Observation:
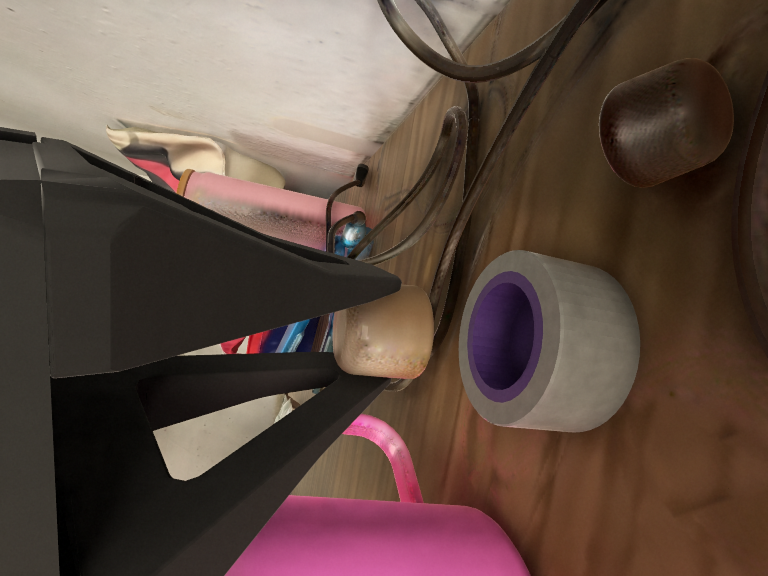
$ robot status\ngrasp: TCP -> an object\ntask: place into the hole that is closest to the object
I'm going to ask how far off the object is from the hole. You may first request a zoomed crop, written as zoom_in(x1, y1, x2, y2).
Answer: zoom_in(290, 180, 590, 480)
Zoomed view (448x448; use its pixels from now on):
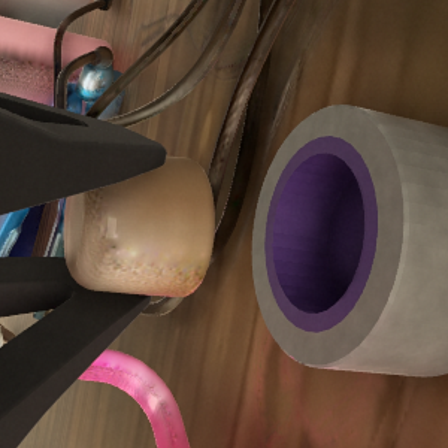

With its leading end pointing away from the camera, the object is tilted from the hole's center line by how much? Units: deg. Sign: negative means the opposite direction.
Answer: 1

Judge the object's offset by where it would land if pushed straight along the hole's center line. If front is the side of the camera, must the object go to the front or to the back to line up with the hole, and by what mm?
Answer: To the front, 4.0 mm.

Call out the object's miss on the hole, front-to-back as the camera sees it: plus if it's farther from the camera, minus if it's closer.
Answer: +4.0 mm

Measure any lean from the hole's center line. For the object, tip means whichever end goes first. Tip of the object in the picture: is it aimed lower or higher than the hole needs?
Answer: higher

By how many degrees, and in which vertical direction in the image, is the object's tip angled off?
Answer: 4° up

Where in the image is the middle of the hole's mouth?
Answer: (313, 231)

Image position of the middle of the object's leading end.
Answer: (189, 226)

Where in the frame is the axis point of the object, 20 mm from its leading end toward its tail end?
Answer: (87, 219)

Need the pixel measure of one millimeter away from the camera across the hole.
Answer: 2.9

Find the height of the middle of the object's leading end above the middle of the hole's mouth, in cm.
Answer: 2.44 cm

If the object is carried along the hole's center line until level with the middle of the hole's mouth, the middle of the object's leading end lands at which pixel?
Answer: (300, 243)
